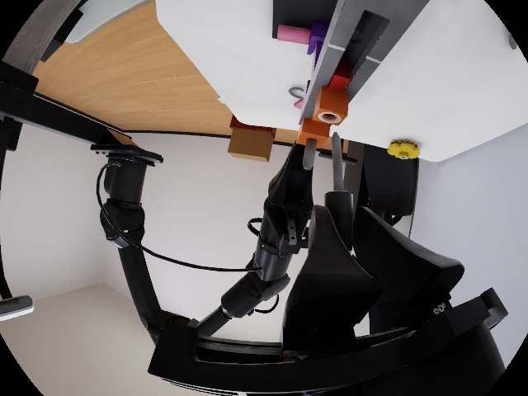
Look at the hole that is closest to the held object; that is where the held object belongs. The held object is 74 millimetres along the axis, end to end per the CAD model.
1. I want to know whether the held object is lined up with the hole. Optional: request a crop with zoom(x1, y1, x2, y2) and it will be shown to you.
zoom(280, 90, 380, 190)
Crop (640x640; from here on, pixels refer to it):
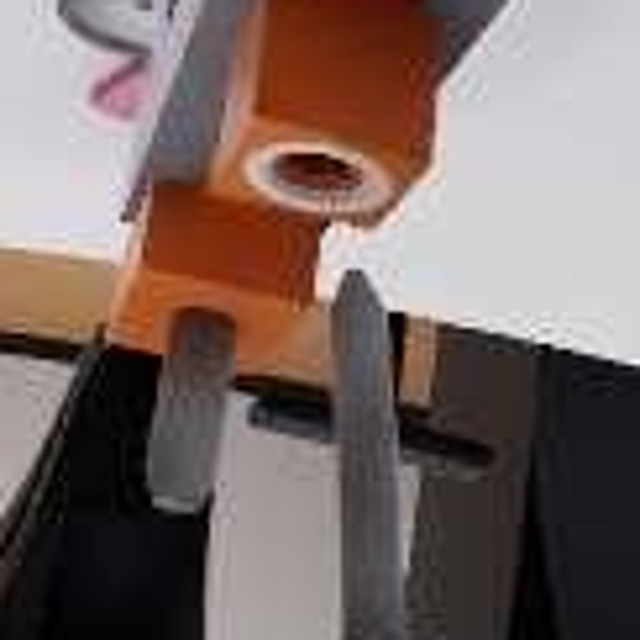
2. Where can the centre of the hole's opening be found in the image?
[318, 179]
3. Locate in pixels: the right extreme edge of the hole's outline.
[368, 186]
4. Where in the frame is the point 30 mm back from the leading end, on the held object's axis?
[371, 555]
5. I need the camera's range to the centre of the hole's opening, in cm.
13.4 cm
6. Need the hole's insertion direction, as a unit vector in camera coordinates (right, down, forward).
[0.20, -0.98, 0.02]
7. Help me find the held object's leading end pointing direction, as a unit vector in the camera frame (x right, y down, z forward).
[0.05, -0.99, 0.16]
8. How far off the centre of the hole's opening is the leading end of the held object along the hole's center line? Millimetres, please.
6.9 mm
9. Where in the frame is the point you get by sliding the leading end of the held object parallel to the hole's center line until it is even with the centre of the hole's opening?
[360, 210]
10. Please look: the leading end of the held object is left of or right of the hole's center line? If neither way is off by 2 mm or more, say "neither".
Right
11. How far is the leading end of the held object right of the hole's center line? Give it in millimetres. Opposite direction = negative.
4.7
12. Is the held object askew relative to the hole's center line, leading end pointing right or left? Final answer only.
Left
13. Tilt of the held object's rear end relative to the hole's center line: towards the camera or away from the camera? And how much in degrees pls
Towards, 5.4°
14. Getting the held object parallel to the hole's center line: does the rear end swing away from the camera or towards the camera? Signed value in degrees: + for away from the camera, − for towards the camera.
5.4
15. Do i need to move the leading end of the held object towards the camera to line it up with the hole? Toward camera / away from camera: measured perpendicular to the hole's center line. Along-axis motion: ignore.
Yes
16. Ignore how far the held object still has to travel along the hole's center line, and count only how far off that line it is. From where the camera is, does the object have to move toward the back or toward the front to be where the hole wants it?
front
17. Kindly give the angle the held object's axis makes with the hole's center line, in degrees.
11.6°
